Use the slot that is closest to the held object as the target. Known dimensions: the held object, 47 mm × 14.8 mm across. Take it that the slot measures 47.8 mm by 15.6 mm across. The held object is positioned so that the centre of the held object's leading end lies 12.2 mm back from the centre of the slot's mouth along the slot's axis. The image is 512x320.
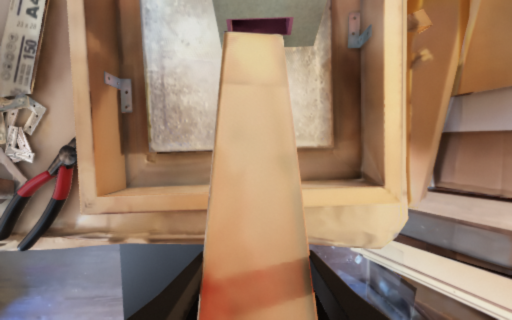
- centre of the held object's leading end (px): (252, 41)
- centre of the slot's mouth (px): (259, 27)
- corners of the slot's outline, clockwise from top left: (230, 20), (289, 18), (287, 34), (232, 36)
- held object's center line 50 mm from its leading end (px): (254, 80)
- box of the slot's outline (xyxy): [230, 18, 289, 36]
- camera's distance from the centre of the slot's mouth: 22.0 cm
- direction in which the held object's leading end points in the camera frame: [-0.03, -0.84, 0.54]
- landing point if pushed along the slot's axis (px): (252, 29)
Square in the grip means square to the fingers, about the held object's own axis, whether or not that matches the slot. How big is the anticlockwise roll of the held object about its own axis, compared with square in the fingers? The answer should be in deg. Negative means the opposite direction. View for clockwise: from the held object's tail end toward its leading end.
-5
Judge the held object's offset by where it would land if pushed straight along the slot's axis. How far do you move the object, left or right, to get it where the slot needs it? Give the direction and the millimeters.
6.3 mm right
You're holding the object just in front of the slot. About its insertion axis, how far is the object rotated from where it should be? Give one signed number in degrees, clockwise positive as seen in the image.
+5°
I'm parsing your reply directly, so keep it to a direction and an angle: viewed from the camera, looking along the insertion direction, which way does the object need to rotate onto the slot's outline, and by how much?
counterclockwise 5°
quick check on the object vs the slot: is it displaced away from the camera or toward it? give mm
away from the camera, 1.5 mm
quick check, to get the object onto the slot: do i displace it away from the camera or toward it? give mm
toward the camera, 1.5 mm
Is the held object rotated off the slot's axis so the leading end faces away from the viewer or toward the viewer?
away
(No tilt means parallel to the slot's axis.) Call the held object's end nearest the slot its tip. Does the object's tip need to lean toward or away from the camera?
It needs to lean toward the camera.
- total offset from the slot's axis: 6.5 mm
